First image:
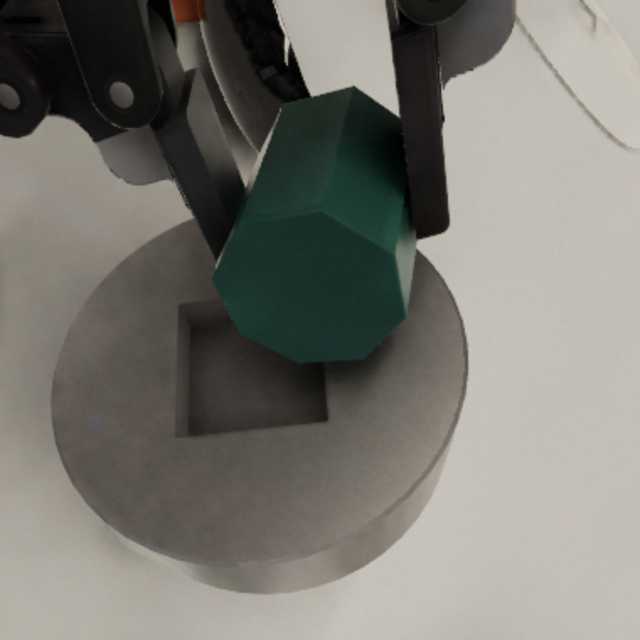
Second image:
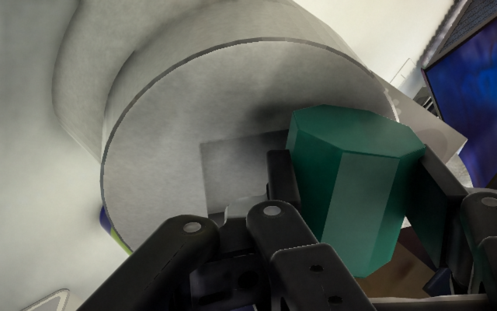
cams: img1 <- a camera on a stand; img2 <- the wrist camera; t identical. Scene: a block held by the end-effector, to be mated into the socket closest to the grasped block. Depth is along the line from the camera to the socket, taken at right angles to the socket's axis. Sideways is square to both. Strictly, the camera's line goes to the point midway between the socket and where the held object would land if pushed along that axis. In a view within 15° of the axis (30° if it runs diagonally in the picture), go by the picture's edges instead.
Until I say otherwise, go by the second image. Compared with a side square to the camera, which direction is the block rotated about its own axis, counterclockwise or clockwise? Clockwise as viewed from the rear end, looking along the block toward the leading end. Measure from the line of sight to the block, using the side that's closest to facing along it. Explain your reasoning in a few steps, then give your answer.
Across its leading end, its midline runs from (306, 157) to (358, 164)
Square to the camera, that would run from (307, 170) to (358, 151)
So it's rolled about 31° clockwise
Answer: Clockwise
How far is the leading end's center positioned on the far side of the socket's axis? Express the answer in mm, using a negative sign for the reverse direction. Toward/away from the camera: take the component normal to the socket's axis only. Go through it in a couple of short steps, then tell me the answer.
The second image: leading end at (332, 161), socket at (257, 182)
The first image: leading end at (343, 300), socket at (248, 358)
Let g be the gap along the axis, d the offset away from the second image's camera, and s the offset to the right in the second image
s ≈ 27.3 mm
In the second image it looks 1.5 mm out along the axis: 0.64 g + 0.77 d - 0.09 s = 1.5
In the first image it looks 5.4 mm out along the axis: 0.59 g - 0.81 d + 0.05 s = 5.4
Solving: g = 6.5 mm, d = -0.3 mm
Answer: -0.3
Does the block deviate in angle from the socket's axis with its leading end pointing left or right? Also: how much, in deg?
Right, 5°
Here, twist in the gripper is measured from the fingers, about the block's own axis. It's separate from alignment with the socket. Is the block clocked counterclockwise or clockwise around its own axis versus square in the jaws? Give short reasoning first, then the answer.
Across its leading end, its midline runs from (306, 157) to (358, 164)
Square in the fingers, that would run from (305, 162) to (359, 160)
So it's rolled about 11° clockwise
Answer: Clockwise
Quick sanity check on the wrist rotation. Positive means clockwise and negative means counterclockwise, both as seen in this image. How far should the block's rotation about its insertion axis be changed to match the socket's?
-13°
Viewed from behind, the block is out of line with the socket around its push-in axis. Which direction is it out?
Clockwise
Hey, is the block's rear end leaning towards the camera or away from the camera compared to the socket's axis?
Towards
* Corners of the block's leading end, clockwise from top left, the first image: (321, 251), (390, 241), (369, 359), (292, 364)
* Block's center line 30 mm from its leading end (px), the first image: (311, 188)
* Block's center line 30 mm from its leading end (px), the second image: (349, 204)
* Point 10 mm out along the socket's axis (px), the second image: (263, 199)
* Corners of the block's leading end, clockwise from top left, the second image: (318, 102), (373, 110), (345, 214), (295, 207)
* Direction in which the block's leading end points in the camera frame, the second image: [-0.02, -0.42, 0.91]
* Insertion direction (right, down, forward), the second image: [-0.19, -0.56, 0.80]
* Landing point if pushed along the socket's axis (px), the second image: (327, 151)
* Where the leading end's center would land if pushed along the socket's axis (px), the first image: (344, 316)
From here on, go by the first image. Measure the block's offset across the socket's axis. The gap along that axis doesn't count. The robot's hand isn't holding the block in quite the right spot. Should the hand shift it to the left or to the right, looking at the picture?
It should shift it to the left.
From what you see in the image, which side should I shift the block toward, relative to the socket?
The left
